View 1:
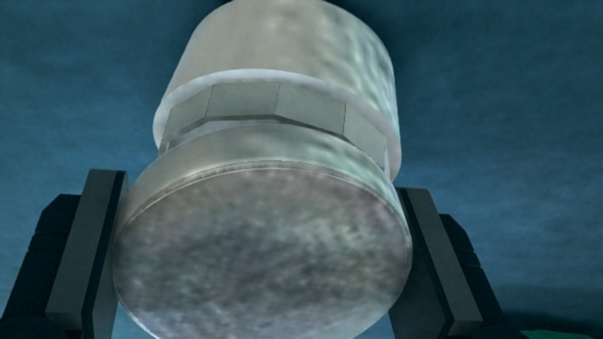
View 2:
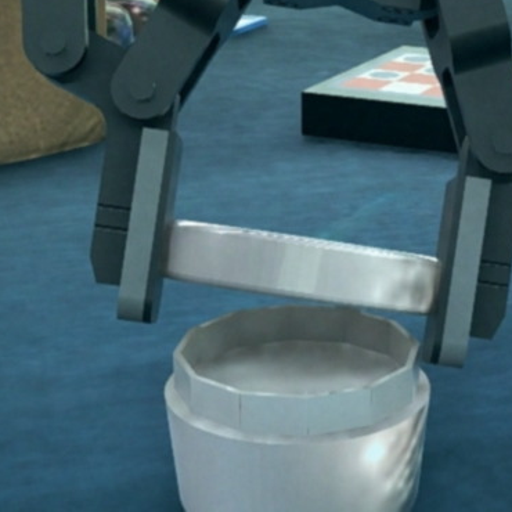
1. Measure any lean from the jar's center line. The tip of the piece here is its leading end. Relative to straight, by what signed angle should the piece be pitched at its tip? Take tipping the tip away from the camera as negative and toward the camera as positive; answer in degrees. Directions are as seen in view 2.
-19°

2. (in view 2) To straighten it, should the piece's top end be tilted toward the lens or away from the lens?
Toward the lens, 19 degrees.

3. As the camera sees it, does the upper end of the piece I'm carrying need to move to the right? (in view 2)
No
